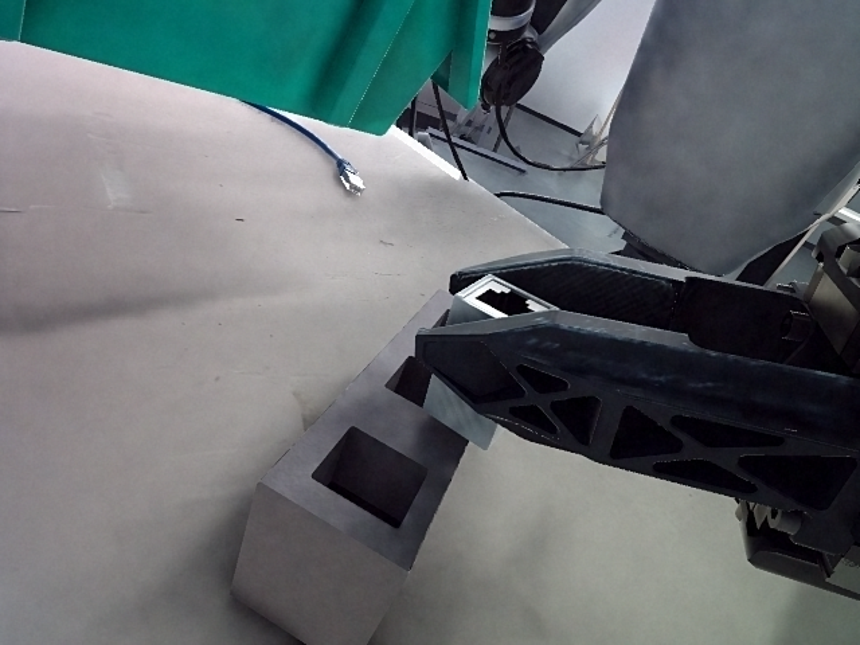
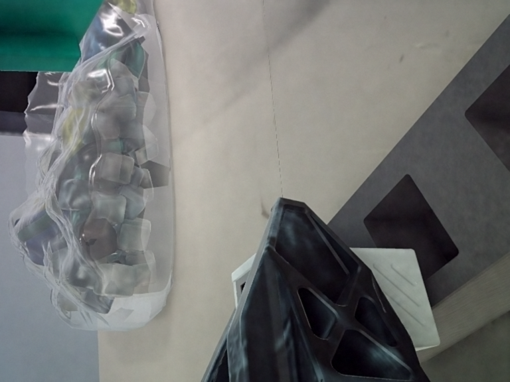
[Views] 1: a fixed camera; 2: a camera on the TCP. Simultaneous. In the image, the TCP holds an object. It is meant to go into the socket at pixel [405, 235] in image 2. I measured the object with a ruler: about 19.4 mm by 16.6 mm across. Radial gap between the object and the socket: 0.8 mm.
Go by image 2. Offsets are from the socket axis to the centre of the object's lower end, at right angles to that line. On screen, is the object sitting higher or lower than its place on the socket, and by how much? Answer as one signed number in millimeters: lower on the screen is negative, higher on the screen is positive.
-15 mm
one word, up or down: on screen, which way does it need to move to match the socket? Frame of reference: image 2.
up
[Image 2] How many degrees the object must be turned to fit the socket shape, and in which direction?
13° counterclockwise
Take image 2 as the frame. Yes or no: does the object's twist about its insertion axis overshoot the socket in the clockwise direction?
Yes
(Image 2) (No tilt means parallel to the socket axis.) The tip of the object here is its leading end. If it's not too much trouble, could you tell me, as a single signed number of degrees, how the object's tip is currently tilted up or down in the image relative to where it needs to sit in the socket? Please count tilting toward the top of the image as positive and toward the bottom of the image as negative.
-5°
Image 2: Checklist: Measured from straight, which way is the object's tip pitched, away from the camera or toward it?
The tip is pitched 6° toward the camera.
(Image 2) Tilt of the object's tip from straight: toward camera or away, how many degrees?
Toward, 6°
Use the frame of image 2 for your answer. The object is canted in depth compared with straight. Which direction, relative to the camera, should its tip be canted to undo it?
Away from the camera
